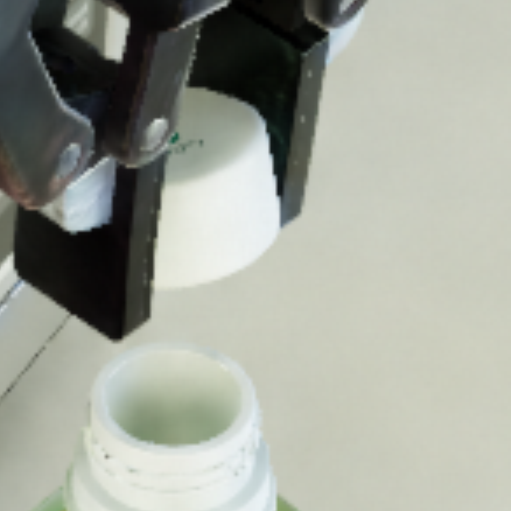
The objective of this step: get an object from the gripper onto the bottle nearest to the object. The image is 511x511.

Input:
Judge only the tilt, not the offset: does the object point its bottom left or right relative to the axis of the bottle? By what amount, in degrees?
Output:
Right, 9°

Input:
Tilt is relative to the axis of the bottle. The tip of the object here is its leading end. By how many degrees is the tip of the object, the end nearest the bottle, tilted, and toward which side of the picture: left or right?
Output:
9° to the right

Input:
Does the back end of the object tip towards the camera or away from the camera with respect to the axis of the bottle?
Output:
Away
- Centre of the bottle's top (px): (172, 397)
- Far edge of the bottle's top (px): (174, 339)
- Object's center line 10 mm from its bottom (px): (168, 178)
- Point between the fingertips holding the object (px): (155, 249)
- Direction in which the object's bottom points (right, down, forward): [0.19, 0.85, 0.49]
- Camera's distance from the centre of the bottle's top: 64.1 cm
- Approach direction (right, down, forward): [0.04, 0.75, 0.66]
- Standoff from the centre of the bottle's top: 33 mm
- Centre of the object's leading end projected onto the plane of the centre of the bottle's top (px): (173, 398)
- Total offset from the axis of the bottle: 0 mm
